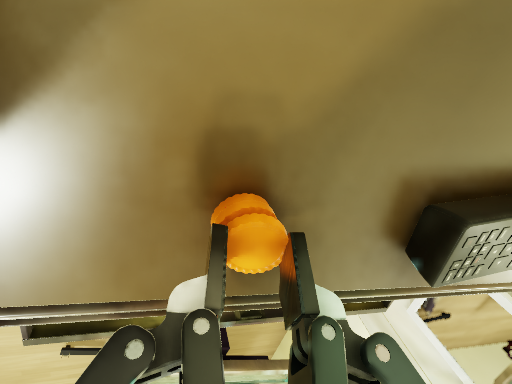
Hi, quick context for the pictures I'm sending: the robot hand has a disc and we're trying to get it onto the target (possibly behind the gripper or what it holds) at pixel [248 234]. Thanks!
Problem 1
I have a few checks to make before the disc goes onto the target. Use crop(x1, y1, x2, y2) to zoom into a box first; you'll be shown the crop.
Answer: crop(190, 170, 330, 310)
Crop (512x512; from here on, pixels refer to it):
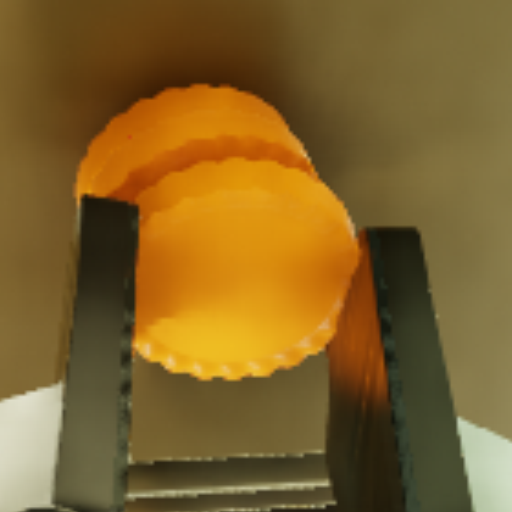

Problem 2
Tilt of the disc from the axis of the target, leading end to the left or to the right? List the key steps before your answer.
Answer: Leading end at (232, 255)
10 mm back along its center line: (238, 311)
If it were straight, that would be at (253, 310)
The difference has a component of 13.9 px to the left
At about 8.25 px/mm, that's 13.9 / 8.25 = 1.7 mm
Its tail end leans asin(1.7 / 10) = 10° that way, so its leading end points to the right
Answer: right

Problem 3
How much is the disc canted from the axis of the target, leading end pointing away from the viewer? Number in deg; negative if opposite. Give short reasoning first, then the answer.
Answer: If it were straight, the disc would be seen about 45° from end-on
It's seen about 42° from end-on
Its tail end leans 45 - 42 = 3° toward the viewer, so its leading end points away from the viewer
Answer: 3
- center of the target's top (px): (212, 236)
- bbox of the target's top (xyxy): [90, 135, 326, 324]
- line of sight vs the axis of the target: 43°
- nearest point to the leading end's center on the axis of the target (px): (218, 254)
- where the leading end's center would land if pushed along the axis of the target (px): (225, 237)
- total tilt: 10°
